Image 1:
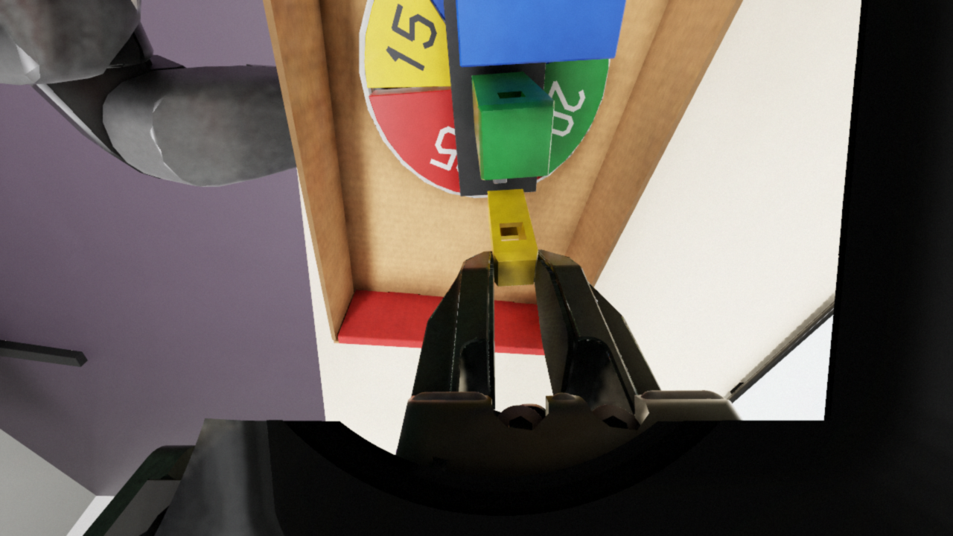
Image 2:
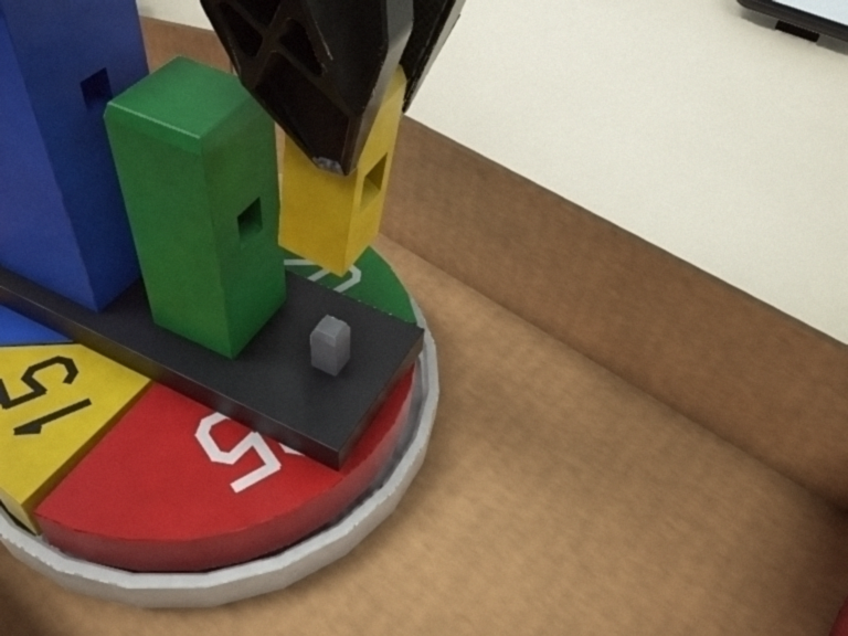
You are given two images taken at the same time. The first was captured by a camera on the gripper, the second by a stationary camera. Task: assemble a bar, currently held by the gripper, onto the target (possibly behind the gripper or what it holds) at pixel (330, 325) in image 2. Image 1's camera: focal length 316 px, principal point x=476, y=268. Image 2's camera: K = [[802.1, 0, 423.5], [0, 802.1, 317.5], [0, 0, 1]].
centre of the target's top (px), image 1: x=500, y=178
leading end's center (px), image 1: x=505, y=204
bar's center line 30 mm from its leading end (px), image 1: x=513, y=255
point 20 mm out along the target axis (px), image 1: x=505, y=197
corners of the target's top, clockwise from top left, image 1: x=494, y=172, x=506, y=172, x=506, y=183, x=494, y=184
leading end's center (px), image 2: x=328, y=239
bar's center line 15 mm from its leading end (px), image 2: x=336, y=181
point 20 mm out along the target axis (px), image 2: x=329, y=257
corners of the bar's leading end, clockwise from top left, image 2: x=316, y=203, x=378, y=234, x=341, y=278, x=277, y=245
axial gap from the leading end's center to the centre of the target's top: 25.4 mm
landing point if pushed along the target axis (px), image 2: x=329, y=328
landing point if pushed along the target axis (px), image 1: x=498, y=178
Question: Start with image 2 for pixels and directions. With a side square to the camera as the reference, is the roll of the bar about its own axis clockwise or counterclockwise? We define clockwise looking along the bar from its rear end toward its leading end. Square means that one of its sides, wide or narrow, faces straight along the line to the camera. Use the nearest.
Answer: clockwise
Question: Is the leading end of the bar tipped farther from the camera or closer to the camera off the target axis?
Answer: farther
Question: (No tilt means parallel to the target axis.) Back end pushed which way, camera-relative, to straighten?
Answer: Away from the camera.
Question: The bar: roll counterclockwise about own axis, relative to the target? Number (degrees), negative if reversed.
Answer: +1
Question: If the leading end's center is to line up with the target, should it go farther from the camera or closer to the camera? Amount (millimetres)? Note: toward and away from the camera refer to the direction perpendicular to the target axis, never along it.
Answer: farther, 0.8 mm
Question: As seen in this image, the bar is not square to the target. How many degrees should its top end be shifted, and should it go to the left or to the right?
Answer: 5 degrees, to the left
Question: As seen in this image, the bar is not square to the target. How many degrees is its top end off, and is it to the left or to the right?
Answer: 5 degrees, to the right
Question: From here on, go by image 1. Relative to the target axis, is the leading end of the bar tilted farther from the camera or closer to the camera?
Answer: closer
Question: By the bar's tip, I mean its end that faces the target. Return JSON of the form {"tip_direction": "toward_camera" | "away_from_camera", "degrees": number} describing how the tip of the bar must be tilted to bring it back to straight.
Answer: {"tip_direction": "away_from_camera", "degrees": 6}
